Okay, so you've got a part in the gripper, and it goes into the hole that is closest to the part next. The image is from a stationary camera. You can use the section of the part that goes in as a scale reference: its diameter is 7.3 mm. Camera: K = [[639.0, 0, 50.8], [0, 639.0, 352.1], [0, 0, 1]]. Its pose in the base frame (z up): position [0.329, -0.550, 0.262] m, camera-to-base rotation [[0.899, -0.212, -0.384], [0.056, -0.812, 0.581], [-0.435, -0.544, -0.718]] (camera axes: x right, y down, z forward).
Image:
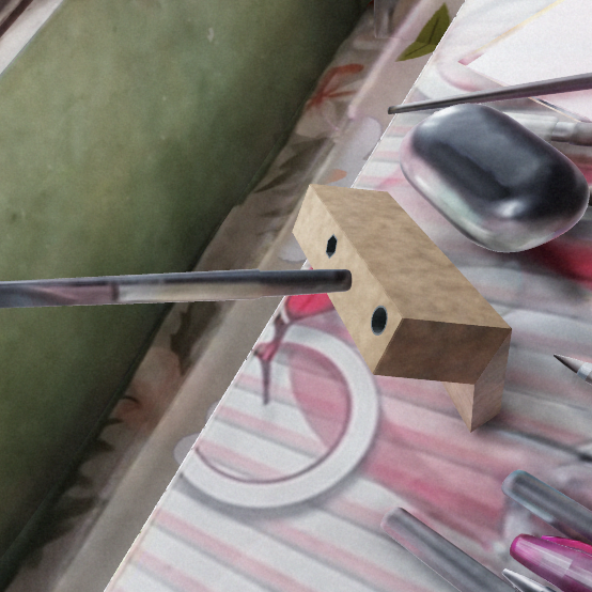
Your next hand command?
Swing the part's rear end 8° toward the top of the picture and 19° nearer to the camera, pivoting on its leading end. Move the part 11 mm toward the bottom of the picture and 2 mm further from the camera. Then guide it straight in.

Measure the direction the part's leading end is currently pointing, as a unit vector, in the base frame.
[0.98, -0.11, -0.19]

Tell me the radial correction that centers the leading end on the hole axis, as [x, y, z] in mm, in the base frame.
[-4.4, -6.9, -7.5]

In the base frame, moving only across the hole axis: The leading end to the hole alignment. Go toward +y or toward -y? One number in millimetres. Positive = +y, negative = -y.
-7

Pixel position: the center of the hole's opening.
(378, 320)

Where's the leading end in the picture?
(351, 280)

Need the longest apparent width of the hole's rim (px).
27

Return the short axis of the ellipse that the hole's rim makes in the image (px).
14

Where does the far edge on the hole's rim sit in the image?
(372, 319)

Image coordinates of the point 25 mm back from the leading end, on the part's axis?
(261, 283)

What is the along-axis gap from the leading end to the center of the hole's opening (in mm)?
11

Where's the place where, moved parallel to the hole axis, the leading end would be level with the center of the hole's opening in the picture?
(388, 283)
